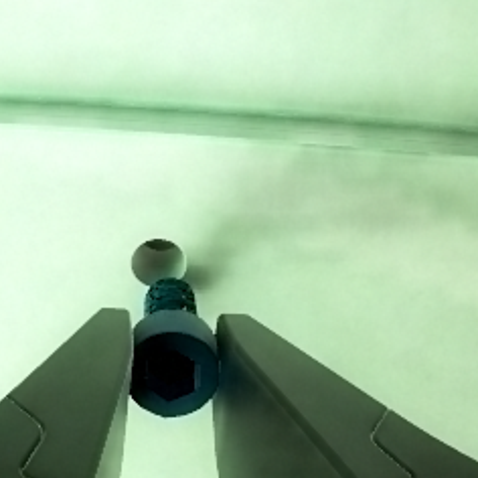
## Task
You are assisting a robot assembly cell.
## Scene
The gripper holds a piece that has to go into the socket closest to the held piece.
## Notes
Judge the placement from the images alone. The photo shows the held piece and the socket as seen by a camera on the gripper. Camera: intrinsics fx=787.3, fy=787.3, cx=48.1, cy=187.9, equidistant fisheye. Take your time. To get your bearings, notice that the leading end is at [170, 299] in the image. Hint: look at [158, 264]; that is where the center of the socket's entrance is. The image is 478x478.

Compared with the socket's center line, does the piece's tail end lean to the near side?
Yes
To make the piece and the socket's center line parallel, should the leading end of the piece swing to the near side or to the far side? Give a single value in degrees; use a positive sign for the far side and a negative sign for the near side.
-8.7
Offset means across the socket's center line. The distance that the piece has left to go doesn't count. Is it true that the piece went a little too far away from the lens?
Yes
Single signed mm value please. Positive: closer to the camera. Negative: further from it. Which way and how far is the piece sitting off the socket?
-4
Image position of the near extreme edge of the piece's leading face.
[171, 275]
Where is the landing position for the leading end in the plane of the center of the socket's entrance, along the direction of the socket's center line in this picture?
[170, 287]
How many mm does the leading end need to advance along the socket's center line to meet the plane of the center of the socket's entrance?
4 mm
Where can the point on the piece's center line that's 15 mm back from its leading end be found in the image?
[170, 337]
